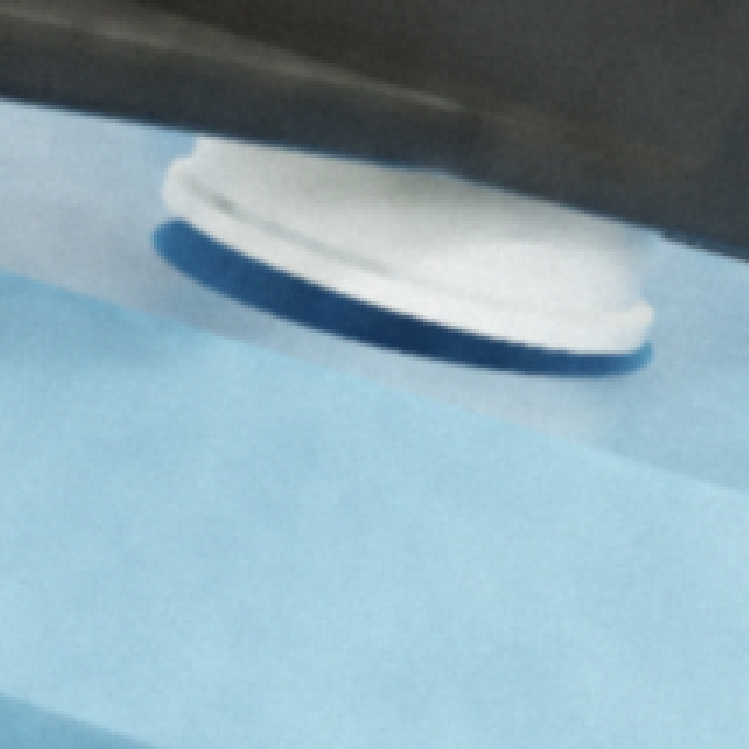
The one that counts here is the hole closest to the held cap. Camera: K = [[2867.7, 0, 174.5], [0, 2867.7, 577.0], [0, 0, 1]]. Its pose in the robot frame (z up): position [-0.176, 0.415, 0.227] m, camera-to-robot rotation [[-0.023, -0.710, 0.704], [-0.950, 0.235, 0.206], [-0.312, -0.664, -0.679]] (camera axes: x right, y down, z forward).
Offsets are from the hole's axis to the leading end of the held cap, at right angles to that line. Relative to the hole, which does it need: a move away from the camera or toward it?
away
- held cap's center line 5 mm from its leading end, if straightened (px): [422, 187]

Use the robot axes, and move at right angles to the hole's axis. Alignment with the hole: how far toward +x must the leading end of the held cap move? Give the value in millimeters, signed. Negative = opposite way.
7.5

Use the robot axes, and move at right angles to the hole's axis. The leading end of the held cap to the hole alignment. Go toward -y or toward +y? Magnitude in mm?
0.3 mm -y

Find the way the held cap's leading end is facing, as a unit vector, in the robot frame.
[-0.43, 0.54, -0.72]
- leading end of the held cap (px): [403, 263]
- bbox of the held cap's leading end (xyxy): [161, 180, 644, 353]
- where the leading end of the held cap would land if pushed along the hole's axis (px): [390, 318]

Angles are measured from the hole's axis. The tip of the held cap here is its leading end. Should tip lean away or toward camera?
away

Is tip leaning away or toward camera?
toward
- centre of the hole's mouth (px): [402, 291]
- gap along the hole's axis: 3.7 mm
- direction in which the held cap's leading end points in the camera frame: [-0.28, 0.91, 0.30]
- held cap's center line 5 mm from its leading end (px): [427, 188]
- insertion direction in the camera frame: [-0.21, 0.92, 0.32]

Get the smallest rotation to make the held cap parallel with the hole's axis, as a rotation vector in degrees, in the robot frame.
[-4, -2, 1]
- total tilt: 4°
